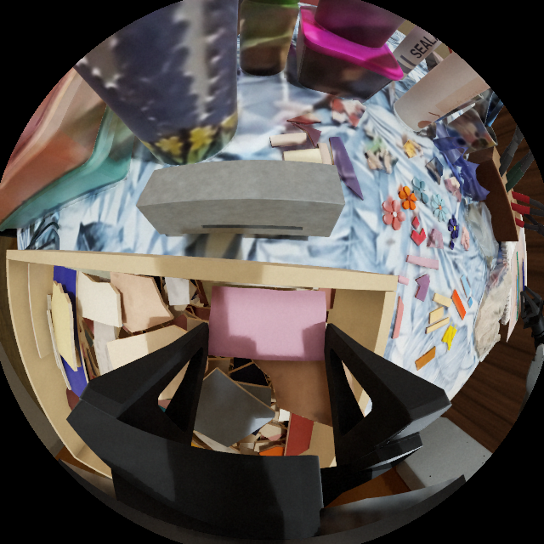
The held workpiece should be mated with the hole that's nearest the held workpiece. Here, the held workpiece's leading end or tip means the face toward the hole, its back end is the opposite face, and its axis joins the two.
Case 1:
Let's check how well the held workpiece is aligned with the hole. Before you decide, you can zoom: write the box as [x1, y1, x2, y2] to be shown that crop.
[120, 120, 370, 370]
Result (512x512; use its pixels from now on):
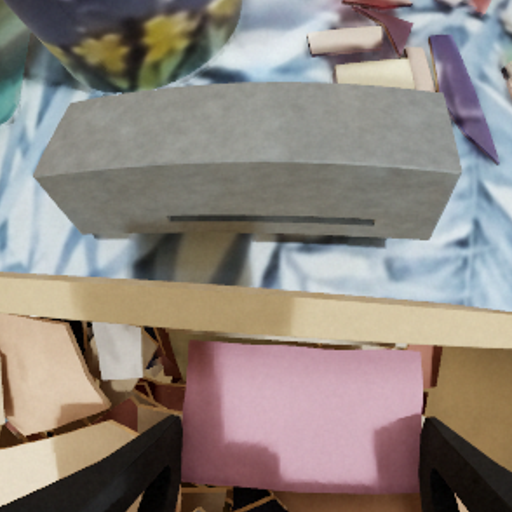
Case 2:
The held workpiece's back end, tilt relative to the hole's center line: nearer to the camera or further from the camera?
further
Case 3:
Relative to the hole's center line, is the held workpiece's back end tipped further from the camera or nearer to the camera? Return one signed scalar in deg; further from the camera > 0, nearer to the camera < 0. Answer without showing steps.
9
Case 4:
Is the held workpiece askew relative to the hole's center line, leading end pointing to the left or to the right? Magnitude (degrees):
left, 1 degree
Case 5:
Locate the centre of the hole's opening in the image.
(267, 218)
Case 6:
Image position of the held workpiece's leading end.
(304, 346)
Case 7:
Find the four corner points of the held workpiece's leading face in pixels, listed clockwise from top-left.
(189, 339), (420, 349), (417, 350), (192, 341)
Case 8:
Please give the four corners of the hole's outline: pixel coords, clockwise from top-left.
(166, 215), (375, 219), (373, 226), (169, 221)
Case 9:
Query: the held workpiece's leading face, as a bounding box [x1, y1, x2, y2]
[189, 339, 420, 350]
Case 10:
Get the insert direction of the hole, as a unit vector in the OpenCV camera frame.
[0.04, -0.93, 0.36]
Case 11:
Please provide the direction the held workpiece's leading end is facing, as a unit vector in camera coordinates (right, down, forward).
[0.04, -0.98, 0.20]
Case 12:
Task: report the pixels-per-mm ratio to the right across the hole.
3.0
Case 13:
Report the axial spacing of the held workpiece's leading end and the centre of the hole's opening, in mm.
42.2 mm
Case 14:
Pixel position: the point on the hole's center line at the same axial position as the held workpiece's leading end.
(255, 341)
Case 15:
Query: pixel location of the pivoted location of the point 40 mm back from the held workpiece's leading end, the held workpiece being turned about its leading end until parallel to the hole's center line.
(297, 486)
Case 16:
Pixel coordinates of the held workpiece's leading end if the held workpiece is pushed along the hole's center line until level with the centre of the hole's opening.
(310, 223)
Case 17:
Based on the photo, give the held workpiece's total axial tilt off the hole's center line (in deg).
9 degrees
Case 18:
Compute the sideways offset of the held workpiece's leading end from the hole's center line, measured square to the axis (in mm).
14.3 mm
